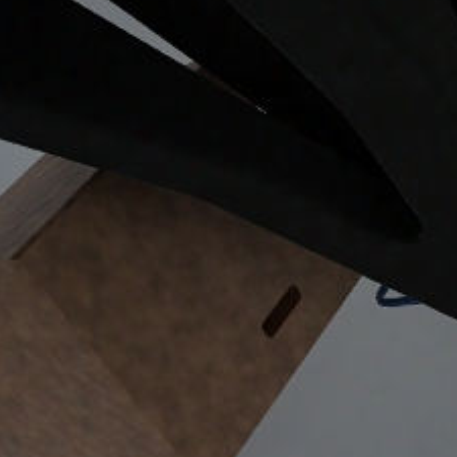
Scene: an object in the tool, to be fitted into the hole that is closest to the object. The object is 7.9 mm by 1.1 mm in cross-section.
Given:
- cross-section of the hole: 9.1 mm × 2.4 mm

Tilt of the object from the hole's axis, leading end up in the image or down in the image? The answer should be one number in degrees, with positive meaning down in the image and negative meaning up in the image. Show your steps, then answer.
Leading end at (381, 288)
10 mm back along its center line: (444, 279)
If it were straight, that would be at (447, 273)
The difference has a component of 5.2 px down in the image
At about 8.78 px/mm, that's 5.2 / 8.78 = 0.6 mm
Its back end leans asin(0.6 / 10) = 3° that way, so its leading end points up in the image
=> -3
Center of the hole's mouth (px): (281, 311)
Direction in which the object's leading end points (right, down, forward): [-0.66, 0.06, 0.74]
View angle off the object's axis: 46 degrees
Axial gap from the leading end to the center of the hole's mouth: 16.6 mm
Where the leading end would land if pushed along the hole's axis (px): (285, 310)
